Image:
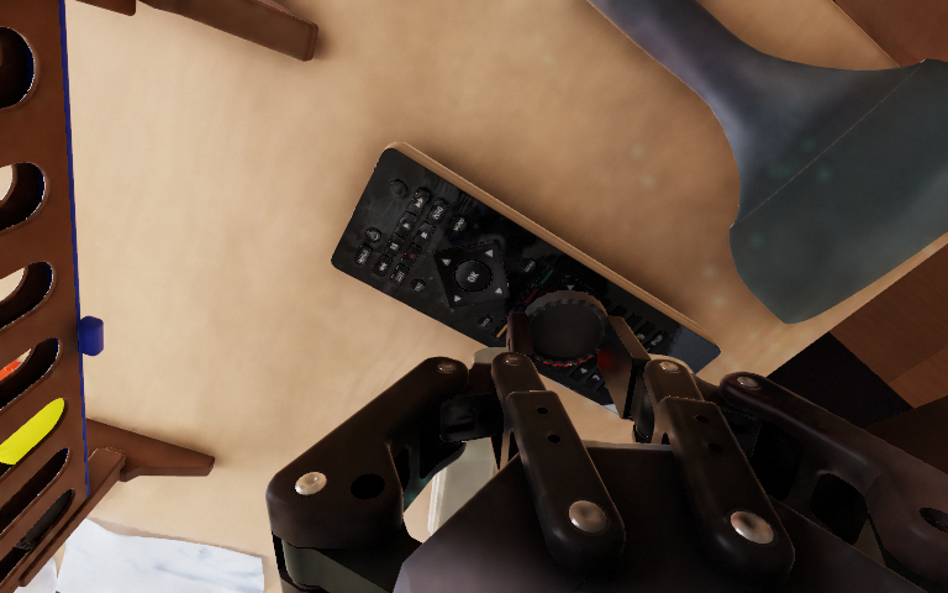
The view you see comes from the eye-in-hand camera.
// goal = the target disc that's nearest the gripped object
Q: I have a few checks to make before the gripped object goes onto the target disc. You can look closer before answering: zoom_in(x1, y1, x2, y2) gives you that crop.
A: zoom_in(500, 260, 710, 470)
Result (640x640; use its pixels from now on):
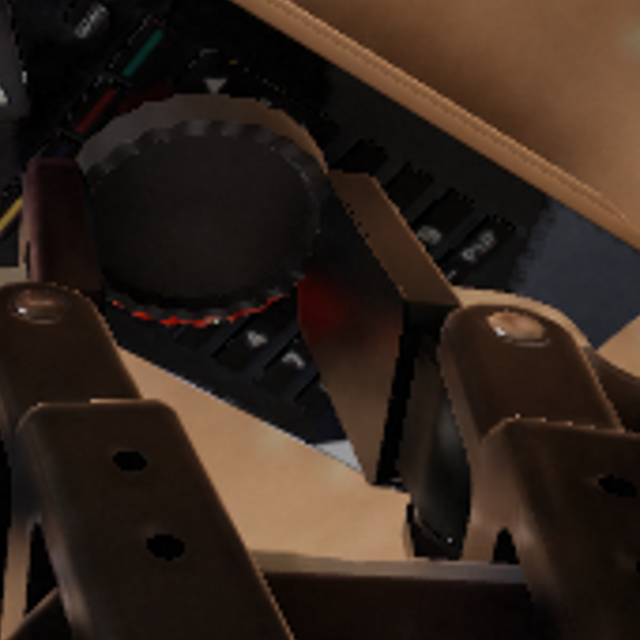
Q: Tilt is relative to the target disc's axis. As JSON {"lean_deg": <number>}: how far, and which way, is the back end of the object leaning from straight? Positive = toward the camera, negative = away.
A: {"lean_deg": -5}
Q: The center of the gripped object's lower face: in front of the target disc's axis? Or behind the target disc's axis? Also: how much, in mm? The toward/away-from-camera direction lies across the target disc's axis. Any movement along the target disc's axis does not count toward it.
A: 9.2 mm in front
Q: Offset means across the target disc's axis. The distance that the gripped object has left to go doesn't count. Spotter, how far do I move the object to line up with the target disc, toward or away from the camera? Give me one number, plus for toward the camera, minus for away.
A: -9.2 mm
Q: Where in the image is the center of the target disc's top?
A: (200, 233)
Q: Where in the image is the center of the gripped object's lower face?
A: (192, 195)
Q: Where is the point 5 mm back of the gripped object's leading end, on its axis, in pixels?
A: (197, 221)
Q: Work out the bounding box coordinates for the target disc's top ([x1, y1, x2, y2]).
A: [75, 128, 327, 327]
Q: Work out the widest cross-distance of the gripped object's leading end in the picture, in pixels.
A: 266
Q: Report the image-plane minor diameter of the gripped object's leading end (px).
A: 197
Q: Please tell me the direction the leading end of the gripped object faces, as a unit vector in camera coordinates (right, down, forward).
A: [0.05, -0.60, 0.80]
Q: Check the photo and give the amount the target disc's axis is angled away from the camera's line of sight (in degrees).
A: 38
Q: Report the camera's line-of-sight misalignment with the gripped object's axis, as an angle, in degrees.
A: 41
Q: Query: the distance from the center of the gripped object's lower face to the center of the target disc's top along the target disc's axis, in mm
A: 3.9
